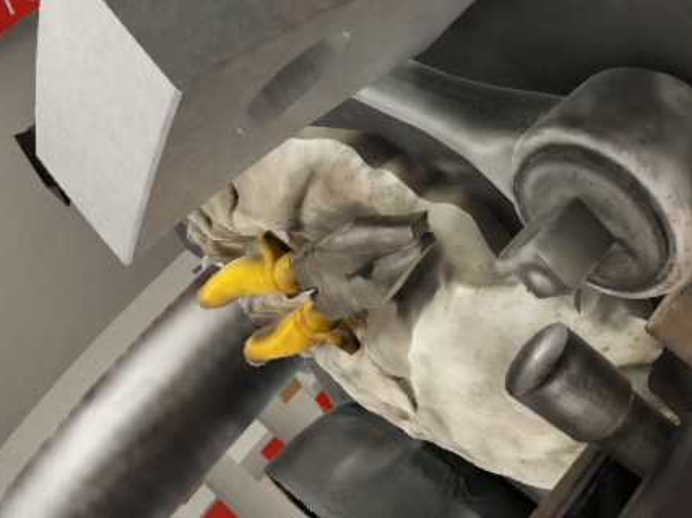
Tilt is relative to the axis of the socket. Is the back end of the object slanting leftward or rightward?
It slants rightward.
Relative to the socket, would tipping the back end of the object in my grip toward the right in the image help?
No
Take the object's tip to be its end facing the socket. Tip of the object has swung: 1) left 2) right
1
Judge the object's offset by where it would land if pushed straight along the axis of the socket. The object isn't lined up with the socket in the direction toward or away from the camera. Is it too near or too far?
Too far
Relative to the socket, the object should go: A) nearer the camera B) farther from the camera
A
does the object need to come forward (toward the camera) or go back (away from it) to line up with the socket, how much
forward, 4 mm
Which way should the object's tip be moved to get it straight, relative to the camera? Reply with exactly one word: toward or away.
away
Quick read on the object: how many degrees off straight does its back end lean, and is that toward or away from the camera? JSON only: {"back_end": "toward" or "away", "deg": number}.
{"back_end": "away", "deg": 3}
